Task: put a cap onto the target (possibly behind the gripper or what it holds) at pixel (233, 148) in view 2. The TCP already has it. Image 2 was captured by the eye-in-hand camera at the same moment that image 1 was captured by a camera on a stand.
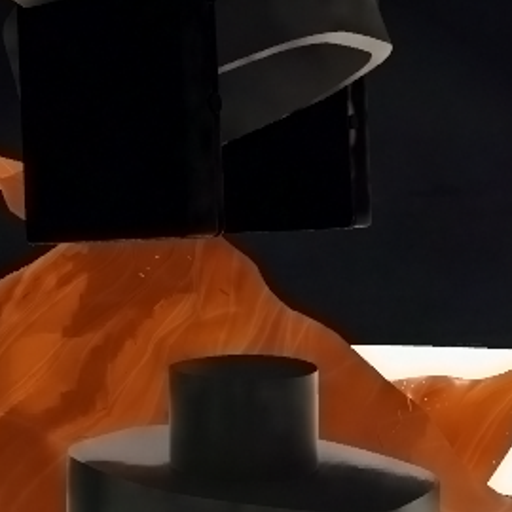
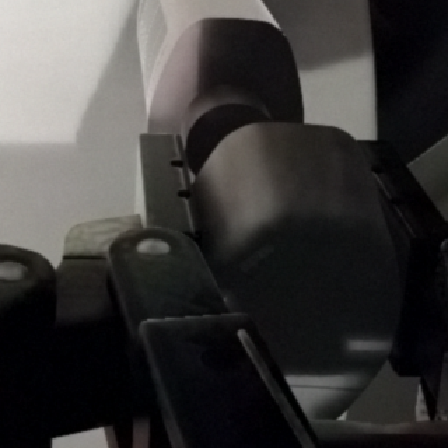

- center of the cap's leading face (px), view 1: (207, 120)
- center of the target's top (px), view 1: (243, 365)
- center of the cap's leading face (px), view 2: (272, 233)
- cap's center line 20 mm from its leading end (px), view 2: (291, 334)
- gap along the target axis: 29.4 mm
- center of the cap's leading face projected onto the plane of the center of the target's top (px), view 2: (247, 165)
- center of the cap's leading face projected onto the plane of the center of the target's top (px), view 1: (207, 365)
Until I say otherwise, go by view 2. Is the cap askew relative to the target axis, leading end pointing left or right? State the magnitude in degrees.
right, 6°
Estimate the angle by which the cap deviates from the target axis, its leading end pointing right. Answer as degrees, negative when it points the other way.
6
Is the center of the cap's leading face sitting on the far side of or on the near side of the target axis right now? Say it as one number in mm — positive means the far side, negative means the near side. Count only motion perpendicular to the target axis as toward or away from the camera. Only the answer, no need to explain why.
4.1
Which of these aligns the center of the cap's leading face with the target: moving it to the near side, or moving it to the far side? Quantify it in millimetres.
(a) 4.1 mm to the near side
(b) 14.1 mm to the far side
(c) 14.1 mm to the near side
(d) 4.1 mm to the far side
a
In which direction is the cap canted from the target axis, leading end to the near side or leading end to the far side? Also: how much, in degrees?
near side, 19°
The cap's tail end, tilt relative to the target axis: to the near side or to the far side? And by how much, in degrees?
far side, 19°
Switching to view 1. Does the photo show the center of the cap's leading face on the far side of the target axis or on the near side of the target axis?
near side
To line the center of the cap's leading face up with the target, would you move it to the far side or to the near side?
far side
